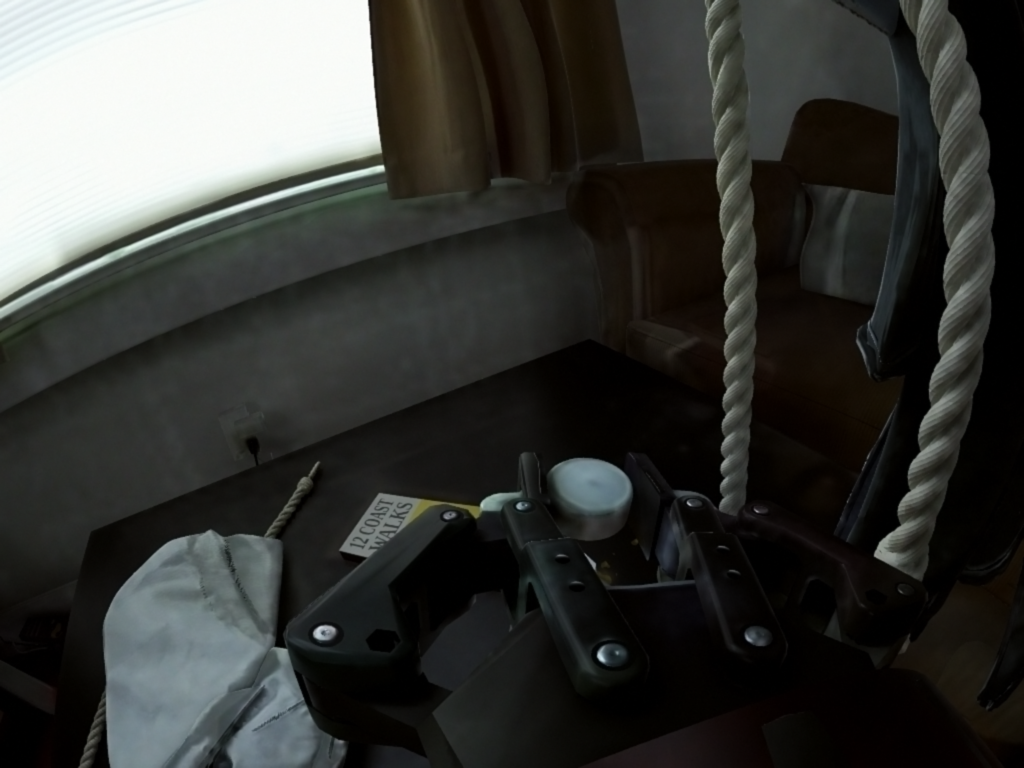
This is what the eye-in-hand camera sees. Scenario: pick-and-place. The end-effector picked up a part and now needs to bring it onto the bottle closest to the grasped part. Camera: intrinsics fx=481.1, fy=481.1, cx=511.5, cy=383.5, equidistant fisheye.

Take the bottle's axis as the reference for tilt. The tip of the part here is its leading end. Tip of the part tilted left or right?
Left
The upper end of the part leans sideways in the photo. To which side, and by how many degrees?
Right, 9.3°
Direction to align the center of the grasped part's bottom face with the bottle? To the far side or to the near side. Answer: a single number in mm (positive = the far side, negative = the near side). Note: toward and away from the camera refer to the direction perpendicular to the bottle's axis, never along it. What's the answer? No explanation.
1.6
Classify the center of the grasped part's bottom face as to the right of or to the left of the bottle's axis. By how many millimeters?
8.6 mm right
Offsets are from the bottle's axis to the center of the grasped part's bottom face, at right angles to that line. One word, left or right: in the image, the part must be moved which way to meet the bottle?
left
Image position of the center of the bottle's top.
[565, 571]
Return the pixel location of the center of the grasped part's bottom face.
[585, 509]
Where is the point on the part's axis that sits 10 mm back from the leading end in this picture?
[588, 487]
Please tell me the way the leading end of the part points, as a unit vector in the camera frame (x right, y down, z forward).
[-0.03, 0.87, 0.49]
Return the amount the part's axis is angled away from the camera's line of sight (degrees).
46.8
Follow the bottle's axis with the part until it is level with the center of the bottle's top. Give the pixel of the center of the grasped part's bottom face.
[588, 572]
